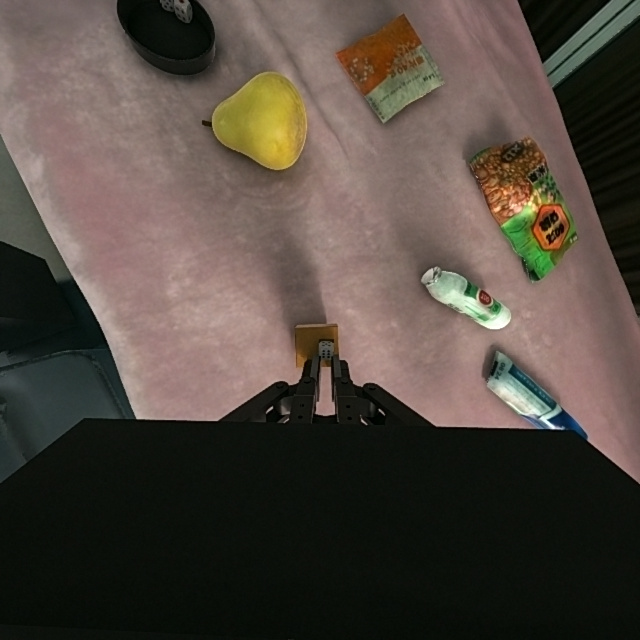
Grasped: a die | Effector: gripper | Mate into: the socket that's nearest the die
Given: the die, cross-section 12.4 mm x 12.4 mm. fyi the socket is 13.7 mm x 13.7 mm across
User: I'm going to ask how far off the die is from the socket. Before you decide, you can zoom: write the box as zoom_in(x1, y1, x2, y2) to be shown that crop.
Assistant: zoom_in(270, 300, 370, 400)
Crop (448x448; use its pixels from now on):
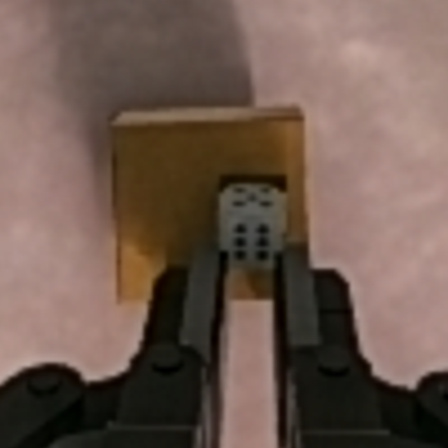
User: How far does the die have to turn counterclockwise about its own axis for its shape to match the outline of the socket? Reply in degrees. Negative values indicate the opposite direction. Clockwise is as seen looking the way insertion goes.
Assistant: 3
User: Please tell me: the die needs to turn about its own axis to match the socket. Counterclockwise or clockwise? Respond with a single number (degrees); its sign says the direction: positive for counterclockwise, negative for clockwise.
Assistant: 3
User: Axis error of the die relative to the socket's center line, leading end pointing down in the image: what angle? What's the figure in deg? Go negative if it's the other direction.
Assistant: -16
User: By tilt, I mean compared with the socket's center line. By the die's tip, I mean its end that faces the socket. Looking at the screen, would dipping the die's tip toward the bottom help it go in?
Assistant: Yes
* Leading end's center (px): (252, 211)
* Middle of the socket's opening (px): (252, 207)
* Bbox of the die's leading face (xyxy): [220, 182, 285, 240]
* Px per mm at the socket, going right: 5.0
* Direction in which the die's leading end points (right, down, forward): [0.04, -0.35, 0.94]
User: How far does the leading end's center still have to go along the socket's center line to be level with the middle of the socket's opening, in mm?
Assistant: Can't tell exactly when looking along the axis: probably 0 to 13 mm. A side view would help.
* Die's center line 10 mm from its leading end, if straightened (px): (252, 222)
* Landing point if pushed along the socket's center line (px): (252, 208)
